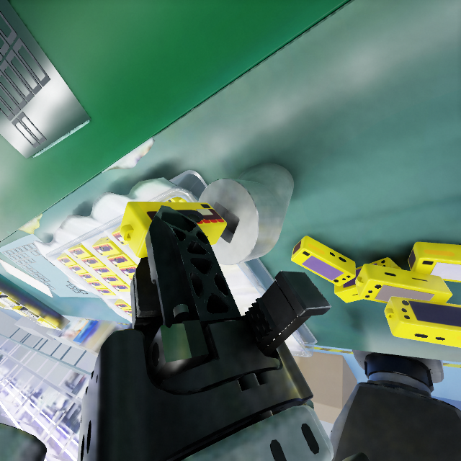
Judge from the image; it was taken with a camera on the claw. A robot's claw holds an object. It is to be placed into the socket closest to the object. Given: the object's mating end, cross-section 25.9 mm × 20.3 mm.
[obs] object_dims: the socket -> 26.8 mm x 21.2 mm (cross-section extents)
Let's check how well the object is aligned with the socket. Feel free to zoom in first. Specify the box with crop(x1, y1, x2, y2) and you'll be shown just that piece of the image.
crop(100, 120, 310, 330)
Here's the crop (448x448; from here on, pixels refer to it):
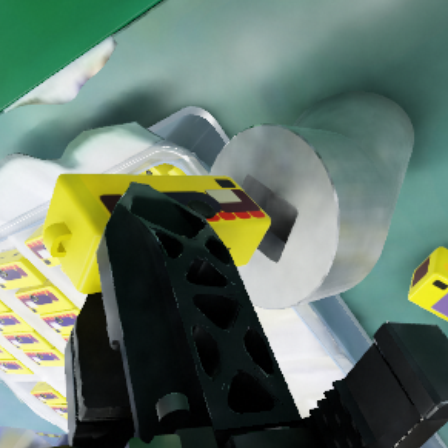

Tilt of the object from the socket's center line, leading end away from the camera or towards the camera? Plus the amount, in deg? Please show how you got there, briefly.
If it were straight, the object would be seen about 47° from end-on
It's seen about 45° from end-on
Its rear end leans 47 - 45 = 2° towards the camera, so its leading end points away from the camera
Answer: away, 2°

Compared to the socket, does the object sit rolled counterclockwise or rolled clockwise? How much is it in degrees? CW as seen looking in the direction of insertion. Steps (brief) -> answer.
Across its leading end, its midline runs from [228, 241] to [252, 196]
Matched to the socket, that would run from [230, 244] to [249, 194]
So it's rolled about 9° clockwise
Answer: clockwise, 9°

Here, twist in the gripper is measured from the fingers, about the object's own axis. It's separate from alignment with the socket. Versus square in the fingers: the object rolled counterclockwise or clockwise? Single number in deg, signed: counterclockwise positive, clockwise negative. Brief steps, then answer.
Across its leading end, its midline runs from [228, 241] to [252, 196]
Square in the fingers, that would run from [228, 241] to [252, 196]
So it's rolled about 0°
Answer: 0

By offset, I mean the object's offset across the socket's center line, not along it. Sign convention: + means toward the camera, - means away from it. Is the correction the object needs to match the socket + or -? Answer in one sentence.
The correction is +.

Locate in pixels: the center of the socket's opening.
[261, 218]

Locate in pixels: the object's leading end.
[239, 220]

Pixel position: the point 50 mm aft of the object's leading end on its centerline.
[106, 230]

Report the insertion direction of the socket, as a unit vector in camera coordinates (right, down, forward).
[0.67, -0.08, 0.74]

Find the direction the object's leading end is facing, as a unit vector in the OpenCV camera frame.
[0.65, -0.08, 0.76]

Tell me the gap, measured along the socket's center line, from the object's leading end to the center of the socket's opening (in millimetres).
4.1 mm

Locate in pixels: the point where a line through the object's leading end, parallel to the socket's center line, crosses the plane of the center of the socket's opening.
[248, 219]

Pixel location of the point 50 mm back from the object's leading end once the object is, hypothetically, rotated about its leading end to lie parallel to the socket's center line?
[103, 231]

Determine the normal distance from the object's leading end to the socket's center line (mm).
6.5 mm
